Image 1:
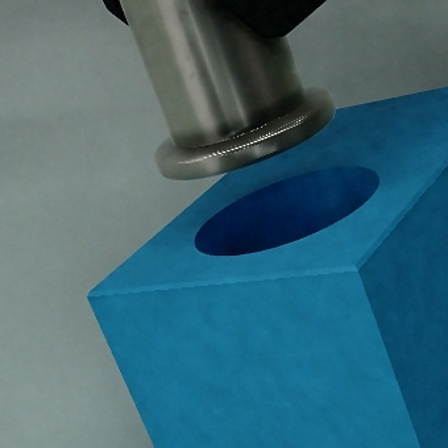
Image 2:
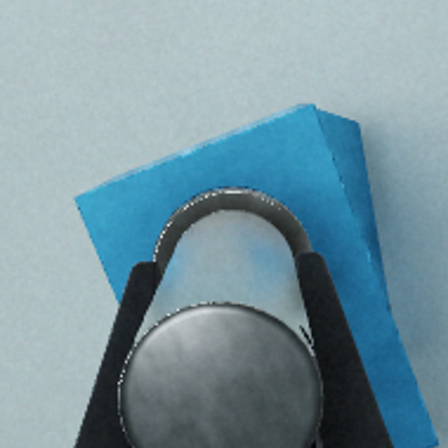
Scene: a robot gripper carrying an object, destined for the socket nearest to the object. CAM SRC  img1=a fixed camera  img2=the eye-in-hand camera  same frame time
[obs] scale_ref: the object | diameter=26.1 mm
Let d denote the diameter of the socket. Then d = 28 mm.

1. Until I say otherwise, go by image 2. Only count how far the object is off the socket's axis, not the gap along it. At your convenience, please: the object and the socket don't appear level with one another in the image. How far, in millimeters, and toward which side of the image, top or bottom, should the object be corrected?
Toward the bottom, 1.9 mm
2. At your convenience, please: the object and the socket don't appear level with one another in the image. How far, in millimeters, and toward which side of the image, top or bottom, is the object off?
Toward the top, 1.9 mm
